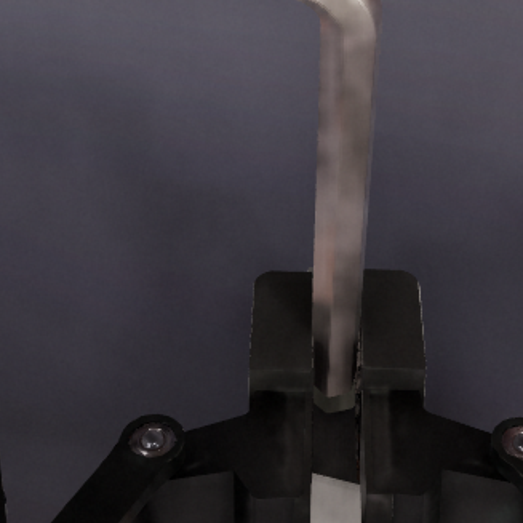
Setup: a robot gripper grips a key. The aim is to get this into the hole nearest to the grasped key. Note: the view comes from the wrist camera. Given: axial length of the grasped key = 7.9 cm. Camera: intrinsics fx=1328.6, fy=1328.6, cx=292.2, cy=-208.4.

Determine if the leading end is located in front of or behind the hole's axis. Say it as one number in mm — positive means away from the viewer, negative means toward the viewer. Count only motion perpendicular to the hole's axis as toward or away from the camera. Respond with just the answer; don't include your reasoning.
-5.3
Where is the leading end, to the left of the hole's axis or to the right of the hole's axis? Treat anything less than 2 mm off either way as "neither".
neither
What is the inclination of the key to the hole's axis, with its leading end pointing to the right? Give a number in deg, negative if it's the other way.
-1
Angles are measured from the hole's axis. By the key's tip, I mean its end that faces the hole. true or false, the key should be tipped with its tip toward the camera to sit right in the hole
true
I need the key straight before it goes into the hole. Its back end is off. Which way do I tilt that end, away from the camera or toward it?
Away from the camera.
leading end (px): [333, 376]
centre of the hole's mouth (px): [333, 391]
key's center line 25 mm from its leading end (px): [338, 273]
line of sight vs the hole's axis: 40°
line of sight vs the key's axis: 26°
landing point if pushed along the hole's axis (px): [331, 424]
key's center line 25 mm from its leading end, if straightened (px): [337, 231]
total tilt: 14°
